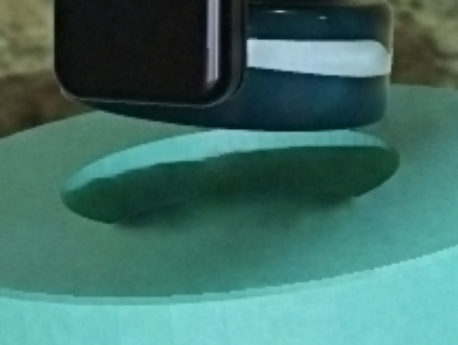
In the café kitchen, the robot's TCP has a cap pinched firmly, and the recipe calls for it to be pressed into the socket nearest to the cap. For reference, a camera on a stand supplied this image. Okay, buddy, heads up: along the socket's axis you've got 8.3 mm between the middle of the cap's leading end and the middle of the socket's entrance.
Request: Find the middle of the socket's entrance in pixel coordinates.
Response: [228, 173]

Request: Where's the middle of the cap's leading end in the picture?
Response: [222, 102]

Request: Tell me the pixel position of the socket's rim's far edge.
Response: [223, 129]

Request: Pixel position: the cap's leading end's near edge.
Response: [228, 130]

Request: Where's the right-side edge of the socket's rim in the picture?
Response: [399, 154]

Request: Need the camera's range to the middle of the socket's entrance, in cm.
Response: 25.4 cm

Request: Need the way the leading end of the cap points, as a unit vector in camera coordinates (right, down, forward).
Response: [-0.06, 1.00, 0.03]

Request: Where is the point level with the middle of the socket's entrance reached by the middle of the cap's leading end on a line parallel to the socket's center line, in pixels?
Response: [230, 166]

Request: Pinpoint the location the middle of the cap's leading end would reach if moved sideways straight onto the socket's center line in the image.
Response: [220, 108]

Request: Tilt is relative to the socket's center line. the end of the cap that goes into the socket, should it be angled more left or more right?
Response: right

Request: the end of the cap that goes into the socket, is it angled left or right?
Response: left

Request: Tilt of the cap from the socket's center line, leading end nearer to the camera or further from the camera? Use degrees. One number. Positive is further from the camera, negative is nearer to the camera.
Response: -5

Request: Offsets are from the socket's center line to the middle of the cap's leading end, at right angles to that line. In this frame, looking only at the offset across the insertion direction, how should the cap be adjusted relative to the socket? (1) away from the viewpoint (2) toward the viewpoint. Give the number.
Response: 2
